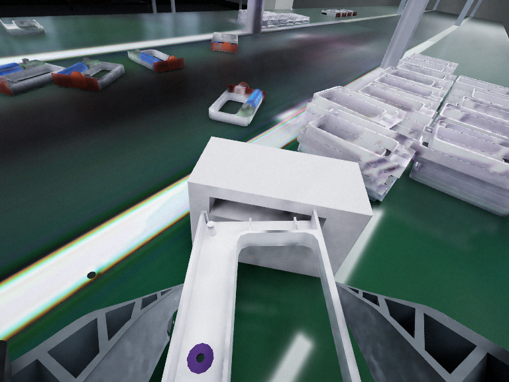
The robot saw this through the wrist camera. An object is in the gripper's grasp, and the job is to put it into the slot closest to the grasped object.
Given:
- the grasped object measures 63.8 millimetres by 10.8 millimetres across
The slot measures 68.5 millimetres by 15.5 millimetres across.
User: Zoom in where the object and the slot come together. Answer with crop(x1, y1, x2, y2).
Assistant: crop(180, 112, 450, 382)
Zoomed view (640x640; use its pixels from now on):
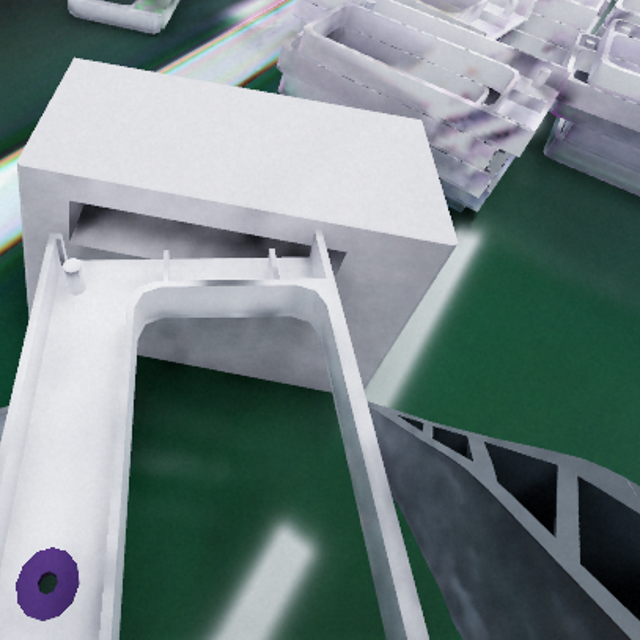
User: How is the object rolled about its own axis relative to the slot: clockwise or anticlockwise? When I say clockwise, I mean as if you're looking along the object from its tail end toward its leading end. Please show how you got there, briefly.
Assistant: Across its leading end, its midline runs from (53,249) to (318,245)
Matched to the slot, that would run from (51,236) to (314,258)
So it's rolled about 8° anticlockwise
Answer: anticlockwise
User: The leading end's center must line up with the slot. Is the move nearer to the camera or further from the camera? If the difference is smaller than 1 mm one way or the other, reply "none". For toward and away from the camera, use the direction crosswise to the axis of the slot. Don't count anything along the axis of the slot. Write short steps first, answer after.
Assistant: Leading end at (185,247), slot at (202,247)
Gap along the axis ≈ 5.0 mm
Pushed straight in, it lands at (187,232)
Its miss has a component of 12.1 px nearer to the camera
Scale that way ≈ 2.78 px/mm
Offset = 12.1 / 2.78 = 4.4 mm
Answer: further
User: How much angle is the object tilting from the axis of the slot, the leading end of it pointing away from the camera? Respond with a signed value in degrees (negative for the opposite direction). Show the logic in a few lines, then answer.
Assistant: If it were straight, the object would be seen about 47° from end-on
It's seen about 46° from end-on
Its tail end leans 47 - 46 = 1° nearer to the camera, so its leading end points further from the camera
Answer: 1
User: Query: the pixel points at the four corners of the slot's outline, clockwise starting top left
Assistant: (69,200), (347,252), (328,292), (69,243)
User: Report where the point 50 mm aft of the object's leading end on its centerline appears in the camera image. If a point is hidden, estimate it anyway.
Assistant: (188,453)
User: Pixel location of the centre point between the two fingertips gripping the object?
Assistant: (187,415)
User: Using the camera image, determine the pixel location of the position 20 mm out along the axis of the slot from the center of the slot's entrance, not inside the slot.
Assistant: (192,311)
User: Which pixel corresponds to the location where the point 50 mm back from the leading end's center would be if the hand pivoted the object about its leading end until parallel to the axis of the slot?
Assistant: (148,451)
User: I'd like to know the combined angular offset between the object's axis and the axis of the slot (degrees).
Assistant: 8°
